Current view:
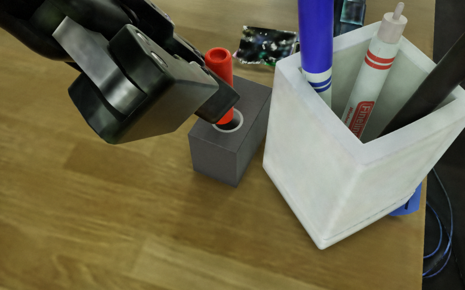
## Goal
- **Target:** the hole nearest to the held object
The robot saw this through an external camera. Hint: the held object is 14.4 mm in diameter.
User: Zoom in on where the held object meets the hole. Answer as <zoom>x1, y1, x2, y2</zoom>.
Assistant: <zoom>140, 30, 280, 170</zoom>
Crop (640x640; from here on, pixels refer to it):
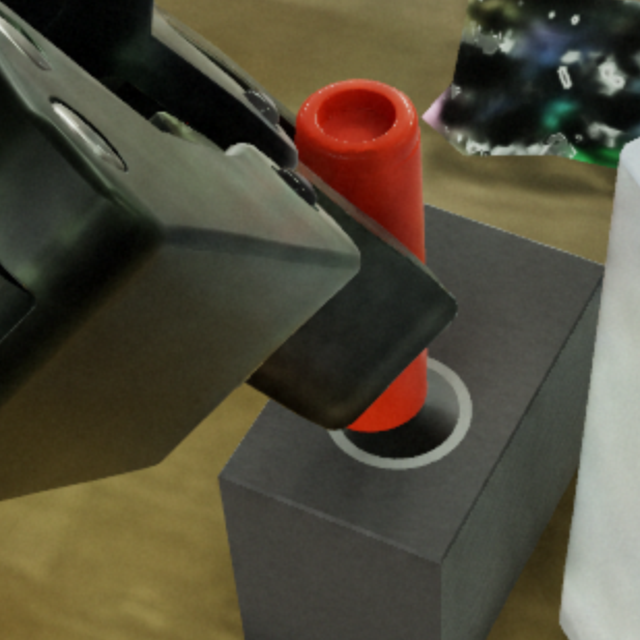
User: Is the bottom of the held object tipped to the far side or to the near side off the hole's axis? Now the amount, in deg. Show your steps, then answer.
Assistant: If it were straight, the held object would be seen about 39° from end-on
It's seen about 42° from end-on
Its back end leans 42 - 39 = 3° to the far side, so its bottom points to the near side
Answer: near side, 3 degrees
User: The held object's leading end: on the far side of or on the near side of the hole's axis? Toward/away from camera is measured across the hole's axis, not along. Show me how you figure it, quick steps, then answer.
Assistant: Bottom at x=371, y=390, hole at x=397, y=409
Gap along the axis ≈ 6.1 mm
Pushed straight in, it lands at x=372, y=419
Its miss has a component of 9.3 px to the near side
Scale that way ≈ 6.01 px/mm
Offset = 9.3 / 6.01 = 1.5 mm
Answer: near side
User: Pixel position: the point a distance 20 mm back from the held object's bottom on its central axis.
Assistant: x=365, y=278
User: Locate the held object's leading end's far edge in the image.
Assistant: x=370, y=348
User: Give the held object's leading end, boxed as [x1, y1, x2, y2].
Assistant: [315, 348, 427, 433]
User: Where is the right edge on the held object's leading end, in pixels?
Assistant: x=427, y=388
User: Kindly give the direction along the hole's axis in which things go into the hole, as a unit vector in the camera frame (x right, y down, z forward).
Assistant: [0.00, 0.57, 0.82]
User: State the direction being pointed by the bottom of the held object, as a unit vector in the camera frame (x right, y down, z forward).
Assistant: [0.01, 0.61, 0.79]
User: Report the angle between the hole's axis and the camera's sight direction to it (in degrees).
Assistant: 38 degrees
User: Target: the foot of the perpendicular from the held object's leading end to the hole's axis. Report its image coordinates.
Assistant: x=397, y=379
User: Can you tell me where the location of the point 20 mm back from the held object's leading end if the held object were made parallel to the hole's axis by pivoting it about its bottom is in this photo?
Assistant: x=366, y=285
